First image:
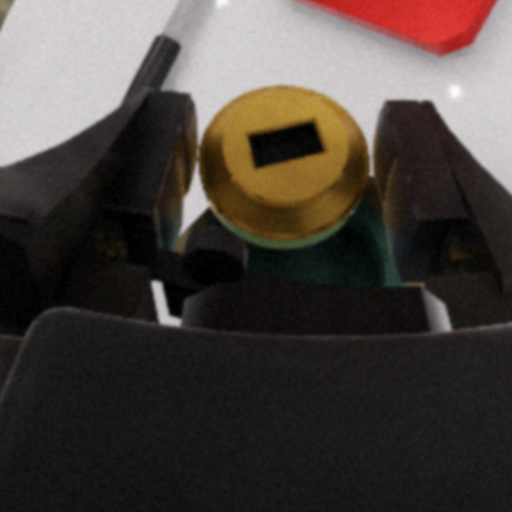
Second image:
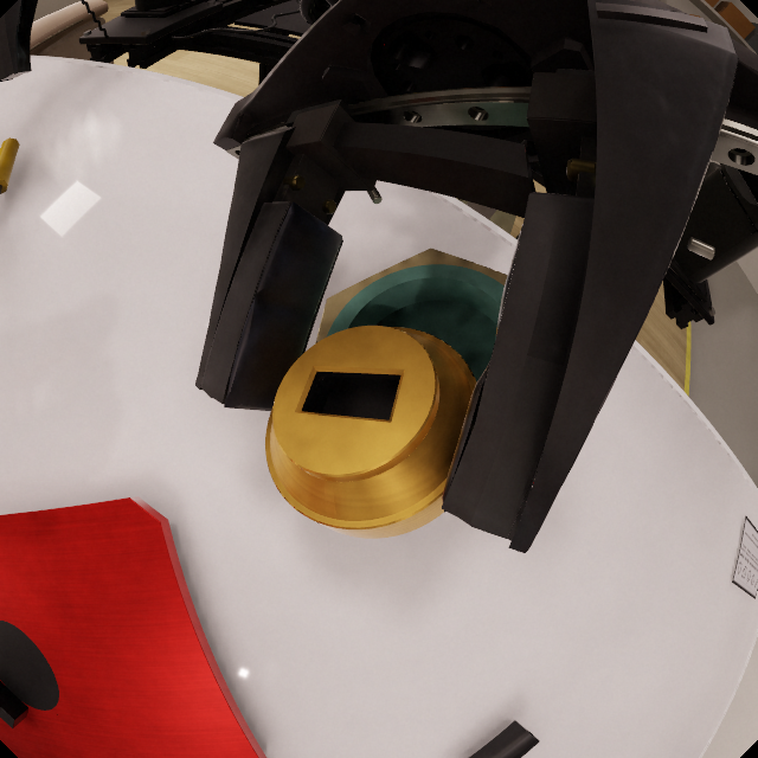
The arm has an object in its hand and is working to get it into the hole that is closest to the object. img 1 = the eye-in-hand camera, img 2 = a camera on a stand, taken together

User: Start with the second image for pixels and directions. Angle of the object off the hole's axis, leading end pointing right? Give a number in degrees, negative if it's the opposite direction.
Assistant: 0
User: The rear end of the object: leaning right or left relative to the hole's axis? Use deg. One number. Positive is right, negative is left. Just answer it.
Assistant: 0
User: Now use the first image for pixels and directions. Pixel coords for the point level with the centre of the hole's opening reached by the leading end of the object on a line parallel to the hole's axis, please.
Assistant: (284, 182)
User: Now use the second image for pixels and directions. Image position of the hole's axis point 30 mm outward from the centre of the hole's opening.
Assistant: (399, 256)
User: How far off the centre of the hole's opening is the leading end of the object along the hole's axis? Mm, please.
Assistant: 6.6 mm
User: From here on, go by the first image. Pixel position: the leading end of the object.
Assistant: (283, 171)
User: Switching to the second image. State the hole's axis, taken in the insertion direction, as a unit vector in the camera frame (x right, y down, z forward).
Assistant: [0.25, 0.45, 0.85]
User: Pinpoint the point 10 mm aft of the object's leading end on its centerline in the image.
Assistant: (362, 411)
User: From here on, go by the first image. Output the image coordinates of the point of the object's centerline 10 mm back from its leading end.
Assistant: (284, 155)
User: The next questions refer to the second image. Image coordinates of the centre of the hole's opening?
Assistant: (425, 343)
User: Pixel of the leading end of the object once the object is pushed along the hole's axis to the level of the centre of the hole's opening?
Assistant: (385, 444)
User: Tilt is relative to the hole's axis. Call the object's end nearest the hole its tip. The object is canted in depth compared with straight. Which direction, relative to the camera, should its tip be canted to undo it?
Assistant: Away from the camera
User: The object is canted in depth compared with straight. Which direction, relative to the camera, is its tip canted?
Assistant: Toward the camera
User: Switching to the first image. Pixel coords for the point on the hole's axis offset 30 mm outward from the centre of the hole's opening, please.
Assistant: (289, 233)
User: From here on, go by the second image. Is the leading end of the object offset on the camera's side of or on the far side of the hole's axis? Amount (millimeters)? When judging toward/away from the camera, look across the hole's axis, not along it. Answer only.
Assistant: 20.1 mm to the camera's side
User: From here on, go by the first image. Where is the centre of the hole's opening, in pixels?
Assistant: (295, 274)
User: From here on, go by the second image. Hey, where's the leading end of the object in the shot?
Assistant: (378, 434)
